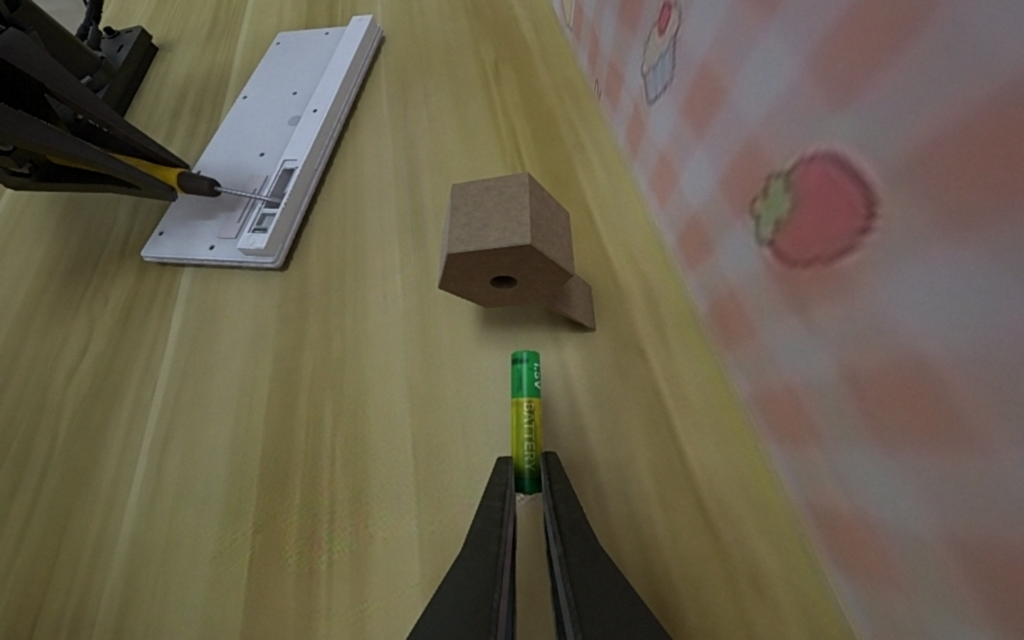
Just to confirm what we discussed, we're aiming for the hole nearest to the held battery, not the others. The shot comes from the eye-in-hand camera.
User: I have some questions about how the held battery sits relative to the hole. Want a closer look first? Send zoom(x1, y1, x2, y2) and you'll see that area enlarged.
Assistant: zoom(380, 250, 640, 510)
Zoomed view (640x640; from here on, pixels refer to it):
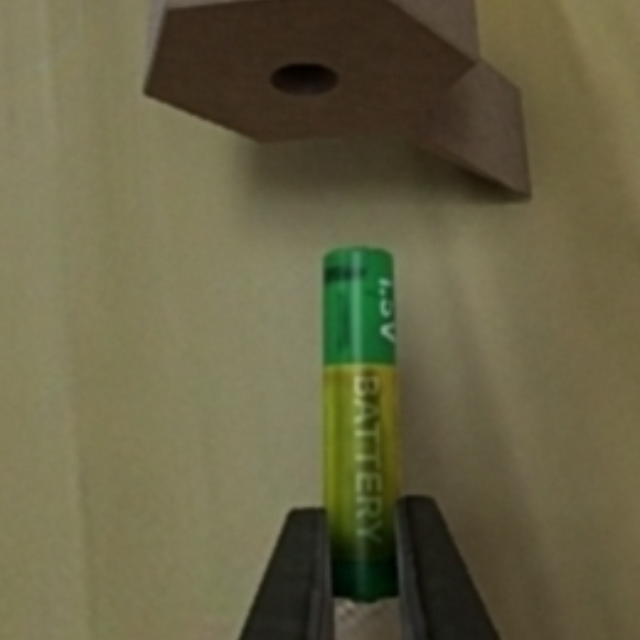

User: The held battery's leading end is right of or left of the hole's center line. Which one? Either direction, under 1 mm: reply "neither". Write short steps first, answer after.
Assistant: Leading end at (357, 254), hole at (304, 80)
Gap along the axis ≈ 29.8 mm
Pushed straight in, it lands at (353, 73)
Its miss has a component of 49.0 px right
Scale that way ≈ 6.2 px/mm
Offset = 49.0 / 6.2 = 7.9 mm
=> right

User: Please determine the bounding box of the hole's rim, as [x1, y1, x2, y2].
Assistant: [269, 63, 339, 96]

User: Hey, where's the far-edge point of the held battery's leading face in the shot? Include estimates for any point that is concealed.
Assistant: (356, 262)

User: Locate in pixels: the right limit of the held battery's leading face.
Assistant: (393, 254)

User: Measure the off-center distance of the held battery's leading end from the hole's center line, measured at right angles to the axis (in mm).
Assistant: 8.2 mm
